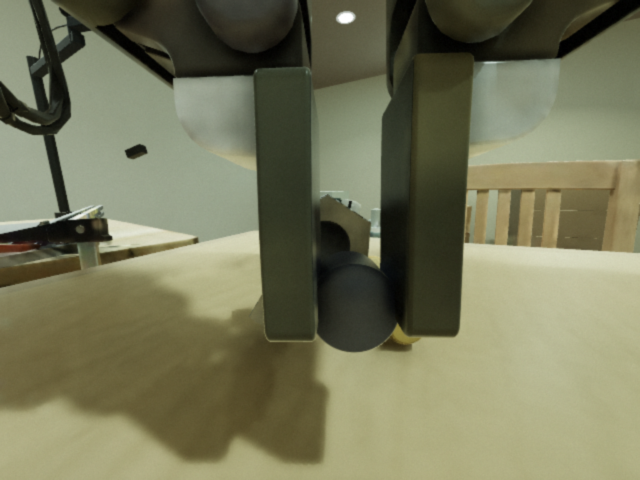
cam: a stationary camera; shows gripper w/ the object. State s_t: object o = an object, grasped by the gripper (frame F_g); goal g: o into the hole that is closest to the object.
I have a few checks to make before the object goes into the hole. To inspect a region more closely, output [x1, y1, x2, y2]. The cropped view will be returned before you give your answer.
[230, 180, 420, 370]
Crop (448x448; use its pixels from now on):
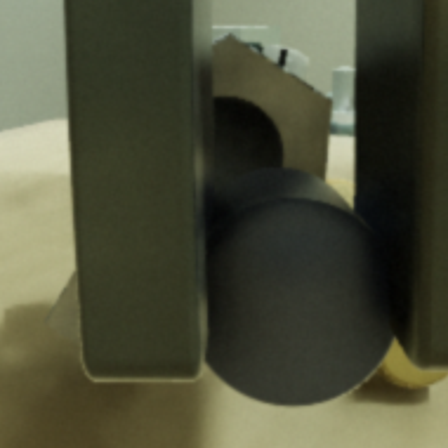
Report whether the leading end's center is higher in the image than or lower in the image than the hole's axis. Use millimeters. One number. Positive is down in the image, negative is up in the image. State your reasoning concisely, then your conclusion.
Leading end at (276, 249), hole at (223, 155)
Gap along the axis ≈ 27.8 mm
Pushed straight in, it lands at (259, 176)
Its miss has a component of 20.5 px down in the image
Scale that way ≈ 6.96 px/mm
Offset = 20.5 / 6.96 = 2.9 mm
So: +2.9
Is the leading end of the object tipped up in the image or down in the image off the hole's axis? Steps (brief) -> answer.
Leading end at (276, 249)
10 mm back along its center line: (287, 285)
If it were straight, that would be at (288, 296)
The difference has a component of 10.7 px up in the image
At about 11.93 px/mm, that's 10.7 / 11.93 = 0.9 mm
Its back end leans asin(0.9 / 10) = 5° that way, so its leading end points down in the image
So: down
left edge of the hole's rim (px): (163, 155)
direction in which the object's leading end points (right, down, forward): [0.03, -0.10, 0.99]
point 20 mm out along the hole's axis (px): (224, 195)
